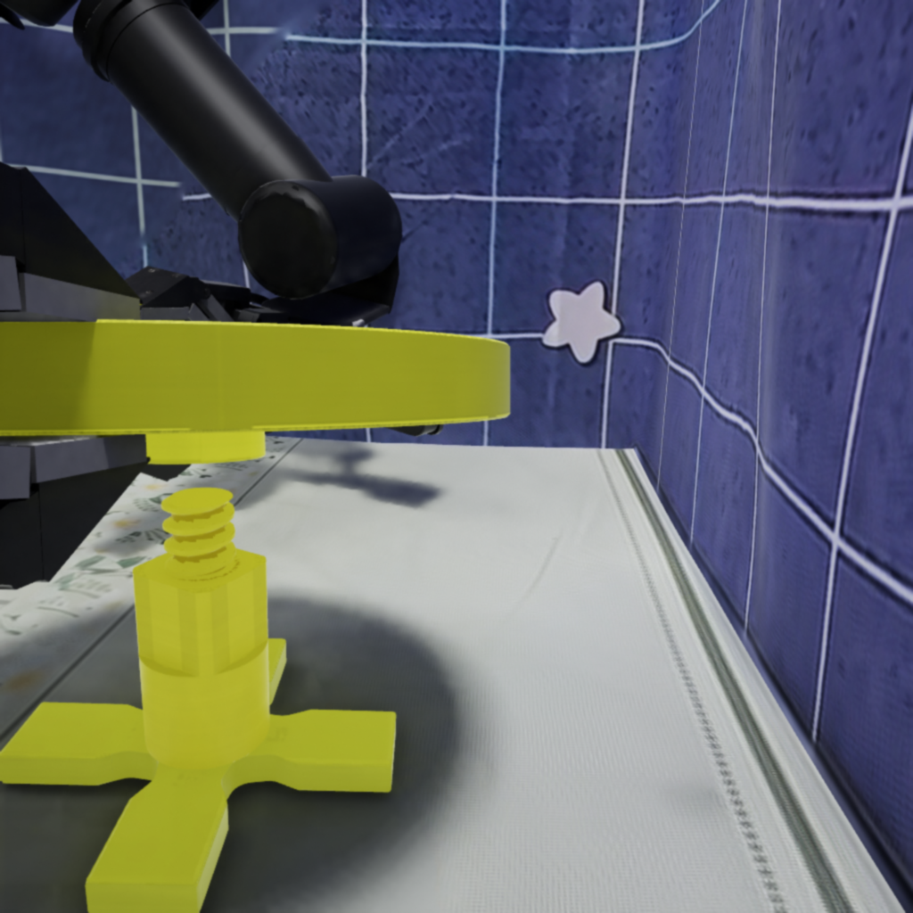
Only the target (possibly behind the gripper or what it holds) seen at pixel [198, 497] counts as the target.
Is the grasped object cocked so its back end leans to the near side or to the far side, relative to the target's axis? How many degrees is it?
11.9° to the far side

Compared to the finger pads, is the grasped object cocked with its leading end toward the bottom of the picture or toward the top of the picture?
Down

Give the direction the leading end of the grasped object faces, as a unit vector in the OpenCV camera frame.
[0.00, 1.00, 0.09]

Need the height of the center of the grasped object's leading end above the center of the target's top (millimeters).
13.1

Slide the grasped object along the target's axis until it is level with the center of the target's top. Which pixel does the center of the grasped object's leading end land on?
x=198, y=497

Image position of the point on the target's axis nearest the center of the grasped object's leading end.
x=196, y=457

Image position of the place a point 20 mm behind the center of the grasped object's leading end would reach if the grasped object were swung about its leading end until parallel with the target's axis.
x=193, y=394
